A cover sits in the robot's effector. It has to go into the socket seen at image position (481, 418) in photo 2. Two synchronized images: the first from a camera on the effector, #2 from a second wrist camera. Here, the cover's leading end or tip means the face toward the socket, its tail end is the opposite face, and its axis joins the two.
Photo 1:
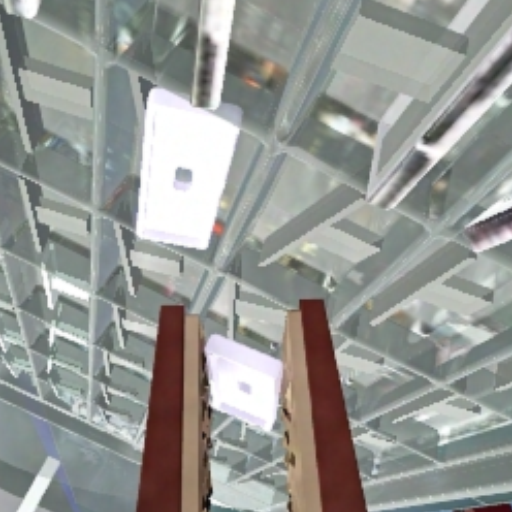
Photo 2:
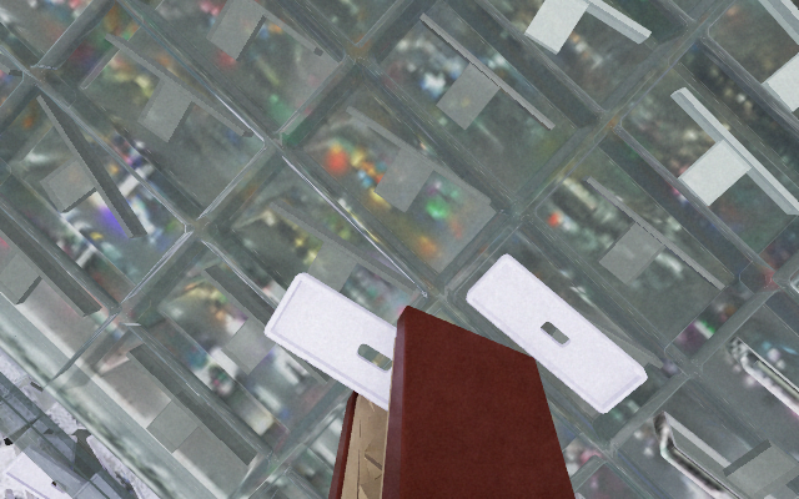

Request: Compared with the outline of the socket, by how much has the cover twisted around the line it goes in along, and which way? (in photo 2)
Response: Anticlockwise, 12°.
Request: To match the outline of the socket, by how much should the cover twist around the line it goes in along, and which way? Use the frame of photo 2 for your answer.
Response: Clockwise, 12°.
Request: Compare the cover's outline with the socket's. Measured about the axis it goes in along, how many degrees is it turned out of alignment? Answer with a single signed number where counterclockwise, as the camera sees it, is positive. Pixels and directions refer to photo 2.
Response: +12 degrees
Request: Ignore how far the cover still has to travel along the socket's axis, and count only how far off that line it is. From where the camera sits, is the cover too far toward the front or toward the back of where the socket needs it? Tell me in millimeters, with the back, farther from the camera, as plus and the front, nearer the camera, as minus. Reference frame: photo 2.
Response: -16.5 mm
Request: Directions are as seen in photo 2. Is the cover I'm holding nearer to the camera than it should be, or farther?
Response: It's nearer than it should be.
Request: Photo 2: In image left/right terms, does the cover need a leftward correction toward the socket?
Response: No
